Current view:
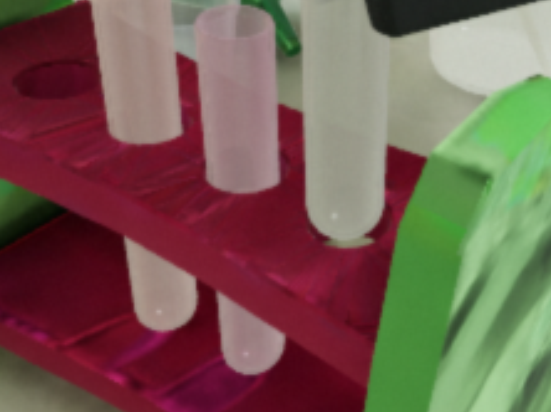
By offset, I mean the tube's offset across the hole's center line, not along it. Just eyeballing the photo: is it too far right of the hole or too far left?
It's too far left.
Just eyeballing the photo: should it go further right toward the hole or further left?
It should go further right.
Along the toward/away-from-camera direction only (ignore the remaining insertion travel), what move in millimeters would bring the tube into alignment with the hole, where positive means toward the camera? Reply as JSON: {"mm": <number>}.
{"mm": -5.6}
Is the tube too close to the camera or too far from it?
Too close
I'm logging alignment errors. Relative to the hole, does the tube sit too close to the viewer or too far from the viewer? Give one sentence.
It sits too close to the viewer.
